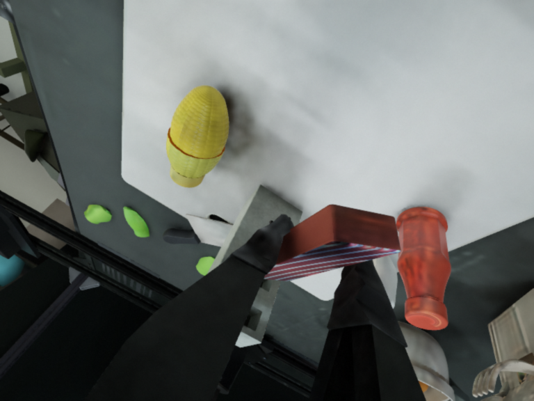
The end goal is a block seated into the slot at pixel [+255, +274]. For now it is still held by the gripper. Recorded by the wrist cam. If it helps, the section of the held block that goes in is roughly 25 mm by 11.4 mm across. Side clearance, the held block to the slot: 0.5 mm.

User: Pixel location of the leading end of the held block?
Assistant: (268, 268)
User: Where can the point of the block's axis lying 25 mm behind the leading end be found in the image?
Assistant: (289, 260)
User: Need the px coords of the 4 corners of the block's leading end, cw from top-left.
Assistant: (246, 255), (289, 260), (289, 281), (245, 277)
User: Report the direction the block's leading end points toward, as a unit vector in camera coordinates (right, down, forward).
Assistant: [-0.38, 0.38, 0.85]
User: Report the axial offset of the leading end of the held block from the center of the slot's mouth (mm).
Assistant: 36.0
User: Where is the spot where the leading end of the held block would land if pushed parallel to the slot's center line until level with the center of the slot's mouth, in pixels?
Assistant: (242, 285)
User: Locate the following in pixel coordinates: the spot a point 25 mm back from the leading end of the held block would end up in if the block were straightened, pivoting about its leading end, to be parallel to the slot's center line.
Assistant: (293, 252)
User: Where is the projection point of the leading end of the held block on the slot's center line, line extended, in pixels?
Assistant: (282, 256)
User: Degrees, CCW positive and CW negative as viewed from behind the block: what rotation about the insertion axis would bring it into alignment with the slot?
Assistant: -24°
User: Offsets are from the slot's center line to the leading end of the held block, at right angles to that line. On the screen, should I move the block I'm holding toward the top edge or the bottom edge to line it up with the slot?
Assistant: top
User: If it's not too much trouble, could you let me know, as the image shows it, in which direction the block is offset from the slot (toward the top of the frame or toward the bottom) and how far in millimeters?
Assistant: Toward the bottom of the frame, 8.8 mm
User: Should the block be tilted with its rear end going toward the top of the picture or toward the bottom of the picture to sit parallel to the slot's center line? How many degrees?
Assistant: 9 degrees up
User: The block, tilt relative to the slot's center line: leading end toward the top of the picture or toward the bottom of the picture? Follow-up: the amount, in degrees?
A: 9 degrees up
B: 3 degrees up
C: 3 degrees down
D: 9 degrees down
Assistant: A
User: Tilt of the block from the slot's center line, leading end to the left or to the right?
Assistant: Right
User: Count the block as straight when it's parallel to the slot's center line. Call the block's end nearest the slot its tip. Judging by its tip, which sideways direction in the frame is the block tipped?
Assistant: Right
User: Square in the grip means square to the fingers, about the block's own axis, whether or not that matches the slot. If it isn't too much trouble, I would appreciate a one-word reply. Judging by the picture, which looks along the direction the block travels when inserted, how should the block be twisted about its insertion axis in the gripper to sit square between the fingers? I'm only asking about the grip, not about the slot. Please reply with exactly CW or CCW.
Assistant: CW
